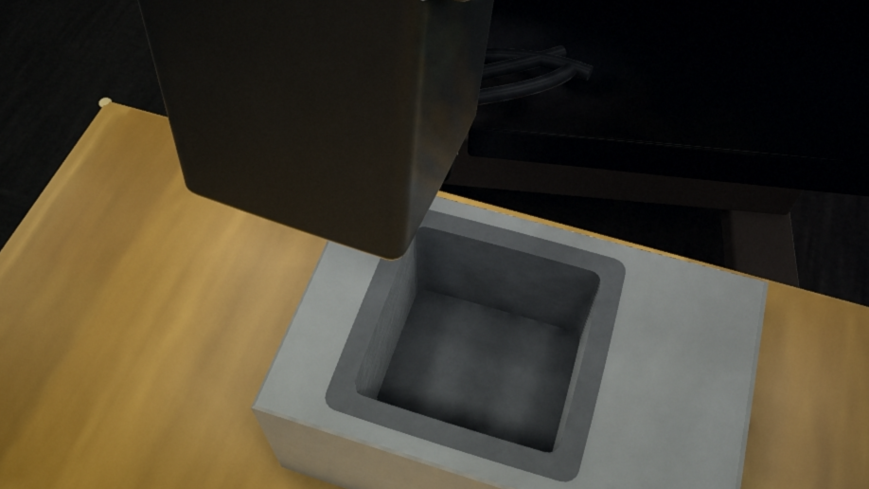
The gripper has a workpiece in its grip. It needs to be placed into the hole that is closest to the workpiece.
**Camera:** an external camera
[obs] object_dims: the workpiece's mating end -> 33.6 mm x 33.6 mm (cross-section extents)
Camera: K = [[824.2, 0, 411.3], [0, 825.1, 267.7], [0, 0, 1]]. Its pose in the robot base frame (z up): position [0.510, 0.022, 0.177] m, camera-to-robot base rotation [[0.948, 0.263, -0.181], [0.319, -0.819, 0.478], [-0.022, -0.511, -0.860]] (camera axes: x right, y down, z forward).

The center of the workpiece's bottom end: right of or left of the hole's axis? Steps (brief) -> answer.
Leading end at (337,150), hole at (481,330)
Gap along the axis ≈ 45.4 mm
Pushed straight in, it lands at (361,298)
Its miss has a component of 119.2 px left
Scale that way ≈ 5.2 px/mm
Offset = 119.2 / 5.2 = 22.9 mm
Final answer: Left

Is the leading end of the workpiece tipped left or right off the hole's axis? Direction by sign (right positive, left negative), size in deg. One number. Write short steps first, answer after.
Leading end at (337,150)
20 mm back along its center line: (334,38)
If it were straight, that would be at (322,50)
The difference has a component of 11.6 px right
At about 7.84 px/mm, that's 11.6 / 7.84 = 1.5 mm
Its top leans asin(1.5 / 20) = 4° that way, so its leading end points left
Final answer: -4

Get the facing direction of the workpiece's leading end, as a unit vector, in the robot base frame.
[-0.03, -0.13, -0.99]

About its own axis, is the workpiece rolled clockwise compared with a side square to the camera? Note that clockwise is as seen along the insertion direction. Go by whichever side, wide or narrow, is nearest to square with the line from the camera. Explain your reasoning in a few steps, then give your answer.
Across its leading end, its midline runs from (237,118) to (443,184)
Square to the camera, that would run from (223,152) to (449,148)
So it's rolled about 26° clockwise
Final answer: Yes

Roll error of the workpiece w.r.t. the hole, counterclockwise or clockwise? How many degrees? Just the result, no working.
Clockwise, 3°

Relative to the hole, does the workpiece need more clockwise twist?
No.

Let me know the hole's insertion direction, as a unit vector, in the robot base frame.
[0.00, 0.00, -1.00]

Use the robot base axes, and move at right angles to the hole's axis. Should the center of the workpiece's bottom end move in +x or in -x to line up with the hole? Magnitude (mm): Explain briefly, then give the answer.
Move right ≈ 22.9 mm, along [0.94, 0.34, 0.00]
Move away from the camera ≈ -7.8 mm, along [-0.34, 0.94, 0.00]
x: 22.9 × 0.94 + -7.8 × -0.34 = 24.2 mm
Final answer: +x, 24.2 mm

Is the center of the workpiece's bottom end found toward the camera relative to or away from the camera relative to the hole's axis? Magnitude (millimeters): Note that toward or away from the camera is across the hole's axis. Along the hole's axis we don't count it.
Away, 7.8 mm

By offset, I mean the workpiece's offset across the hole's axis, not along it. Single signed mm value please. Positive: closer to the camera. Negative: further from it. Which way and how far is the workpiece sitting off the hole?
-7.8

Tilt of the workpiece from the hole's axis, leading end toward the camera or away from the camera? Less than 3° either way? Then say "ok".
Toward

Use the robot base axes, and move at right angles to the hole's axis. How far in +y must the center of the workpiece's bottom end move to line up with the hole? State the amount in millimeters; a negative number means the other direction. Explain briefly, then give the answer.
Move right ≈ 22.9 mm, along [0.94, 0.34, 0.00]
Move away from the camera ≈ -7.8 mm, along [-0.34, 0.94, 0.00]
y: 22.9 × 0.34 + -7.8 × 0.94 = 0.5 mm
Final answer: 0.5

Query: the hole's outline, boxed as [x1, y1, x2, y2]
[349, 223, 604, 457]

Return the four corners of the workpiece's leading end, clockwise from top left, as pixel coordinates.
(287,54), (480,112), (400,268), (179,192)
